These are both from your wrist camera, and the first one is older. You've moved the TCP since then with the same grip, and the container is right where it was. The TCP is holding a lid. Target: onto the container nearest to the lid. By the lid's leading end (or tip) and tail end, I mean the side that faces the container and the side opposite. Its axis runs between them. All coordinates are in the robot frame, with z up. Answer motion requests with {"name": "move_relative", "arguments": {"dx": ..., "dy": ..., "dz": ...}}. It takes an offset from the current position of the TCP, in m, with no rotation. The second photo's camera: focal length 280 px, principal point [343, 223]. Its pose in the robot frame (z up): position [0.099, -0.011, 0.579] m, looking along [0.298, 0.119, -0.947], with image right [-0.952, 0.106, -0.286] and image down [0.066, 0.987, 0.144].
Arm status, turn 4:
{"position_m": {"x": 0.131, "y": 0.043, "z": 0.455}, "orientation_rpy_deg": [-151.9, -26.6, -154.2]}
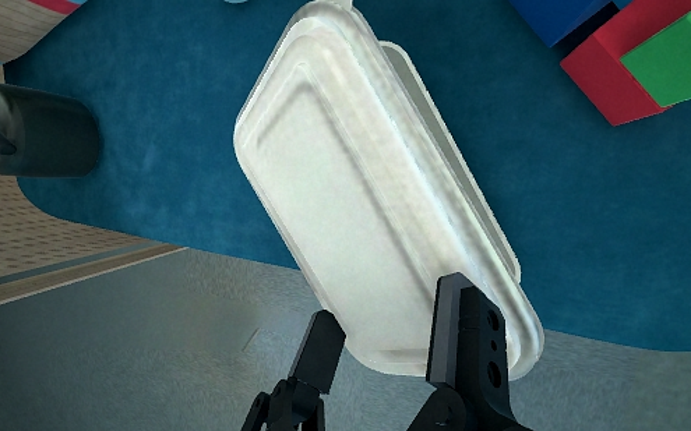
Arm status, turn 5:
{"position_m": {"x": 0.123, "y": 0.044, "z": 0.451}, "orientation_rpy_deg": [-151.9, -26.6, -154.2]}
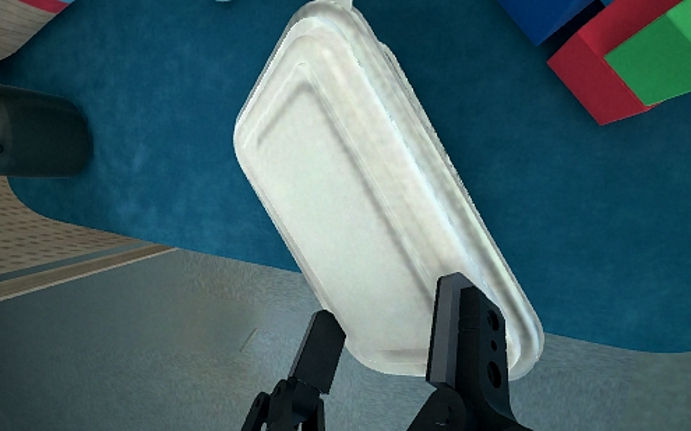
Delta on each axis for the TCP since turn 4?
{"x": -0.008, "y": 0.001, "z": -0.004}
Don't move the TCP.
{"name": "move_relative", "arguments": {"dx": 0.000, "dy": 0.000, "dz": 0.000}}
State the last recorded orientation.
[-151.9, -26.6, -154.2]
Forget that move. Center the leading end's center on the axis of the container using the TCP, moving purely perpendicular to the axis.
{"name": "move_relative", "arguments": {"dx": -0.001, "dy": -0.009, "dz": 0.000}}
